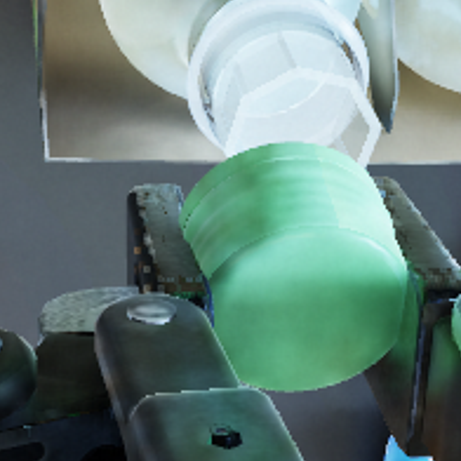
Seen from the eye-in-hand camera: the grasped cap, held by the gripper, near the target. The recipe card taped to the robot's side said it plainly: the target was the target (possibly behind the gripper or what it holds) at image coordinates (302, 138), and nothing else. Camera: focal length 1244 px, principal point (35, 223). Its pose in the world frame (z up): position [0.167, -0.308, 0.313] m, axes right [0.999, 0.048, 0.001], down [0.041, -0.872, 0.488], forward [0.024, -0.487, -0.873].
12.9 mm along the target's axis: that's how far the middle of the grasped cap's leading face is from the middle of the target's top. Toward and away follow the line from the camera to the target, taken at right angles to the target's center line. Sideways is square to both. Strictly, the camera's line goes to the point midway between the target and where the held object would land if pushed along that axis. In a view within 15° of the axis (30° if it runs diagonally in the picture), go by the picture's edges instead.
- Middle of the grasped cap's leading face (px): (278, 228)
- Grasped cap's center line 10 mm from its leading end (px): (292, 277)
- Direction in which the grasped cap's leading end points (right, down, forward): [-0.01, -0.58, 0.81]
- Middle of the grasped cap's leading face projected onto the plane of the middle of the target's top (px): (262, 181)
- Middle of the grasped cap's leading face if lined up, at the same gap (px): (322, 183)
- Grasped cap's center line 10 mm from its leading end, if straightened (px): (293, 269)
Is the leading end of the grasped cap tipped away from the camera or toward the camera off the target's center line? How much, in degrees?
6° toward
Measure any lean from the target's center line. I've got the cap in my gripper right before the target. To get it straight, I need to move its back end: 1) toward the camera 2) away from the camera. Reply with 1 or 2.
1
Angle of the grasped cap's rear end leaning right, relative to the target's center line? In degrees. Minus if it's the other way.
-2
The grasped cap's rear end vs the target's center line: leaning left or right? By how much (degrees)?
2° left
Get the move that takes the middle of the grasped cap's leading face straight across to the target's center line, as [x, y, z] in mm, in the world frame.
[4.4, 6.6, 0.0]
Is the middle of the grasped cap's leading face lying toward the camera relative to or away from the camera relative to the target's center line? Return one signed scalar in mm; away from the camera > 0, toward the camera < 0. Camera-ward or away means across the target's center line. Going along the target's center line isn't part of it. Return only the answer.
3.9
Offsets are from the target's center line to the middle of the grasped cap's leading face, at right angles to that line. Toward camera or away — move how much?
3.9 mm toward the camera.
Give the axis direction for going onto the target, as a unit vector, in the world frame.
[0.00, 0.00, -1.00]
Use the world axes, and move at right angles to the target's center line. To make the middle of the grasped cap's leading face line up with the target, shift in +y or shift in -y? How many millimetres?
6.6 mm +y
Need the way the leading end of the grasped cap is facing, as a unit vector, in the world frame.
[-0.01, 0.11, -0.99]
